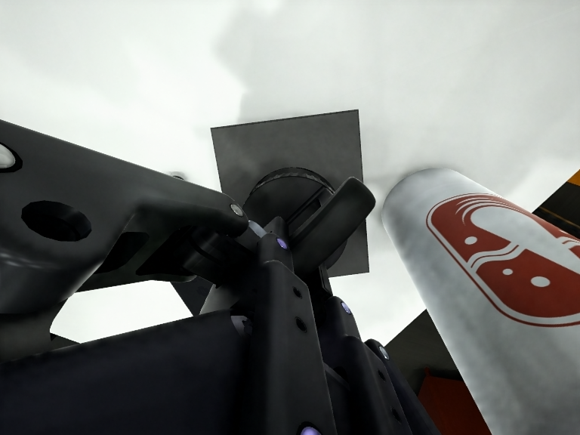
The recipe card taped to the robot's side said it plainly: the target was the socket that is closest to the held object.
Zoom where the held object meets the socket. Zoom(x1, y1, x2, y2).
zoom(240, 70, 450, 280)
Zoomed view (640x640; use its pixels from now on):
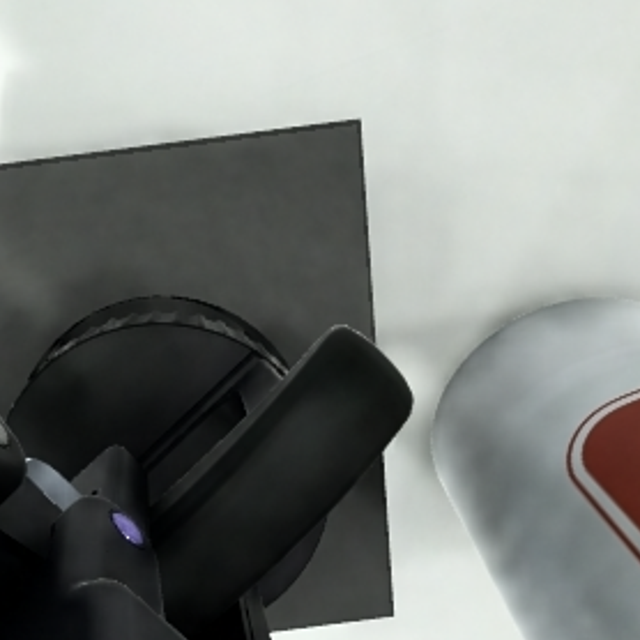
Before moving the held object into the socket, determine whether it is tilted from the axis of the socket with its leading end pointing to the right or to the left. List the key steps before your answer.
Leading end at [164, 458]
30 mm back along its center line: [159, 507]
If it were straight, that would be at [171, 489]
The difference has a component of 12.4 px to the left
At about 5.22 px/mm, that's 12.4 / 5.22 = 2.4 mm
Its rear end leans asin(2.4 / 30) = 5° that way, so its leading end points to the right
Answer: right
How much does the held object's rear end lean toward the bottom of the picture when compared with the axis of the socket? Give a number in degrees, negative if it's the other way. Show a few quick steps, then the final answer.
Leading end at [164, 458]
30 mm back along its center line: [159, 507]
If it were straight, that would be at [171, 489]
The difference has a component of 17.7 px toward the bottom of the picture
At about 5.07 px/mm, that's 17.7 / 5.07 = 3.5 mm
Its rear end leans asin(3.5 / 30) = 7° that way, so its leading end points toward the top of the picture
Answer: 7
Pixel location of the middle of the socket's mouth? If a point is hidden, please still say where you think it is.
[162, 446]
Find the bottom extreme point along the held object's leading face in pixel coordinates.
[164, 590]
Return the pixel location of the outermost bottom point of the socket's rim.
[162, 587]
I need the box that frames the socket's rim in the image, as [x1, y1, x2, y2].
[13, 296, 308, 587]
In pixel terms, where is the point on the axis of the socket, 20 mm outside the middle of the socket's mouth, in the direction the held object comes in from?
[166, 463]
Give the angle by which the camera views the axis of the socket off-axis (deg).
11°
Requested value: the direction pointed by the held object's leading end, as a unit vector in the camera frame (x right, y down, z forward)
[0.05, -0.30, 0.95]
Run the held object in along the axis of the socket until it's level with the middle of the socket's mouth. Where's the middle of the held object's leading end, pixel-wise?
[161, 450]
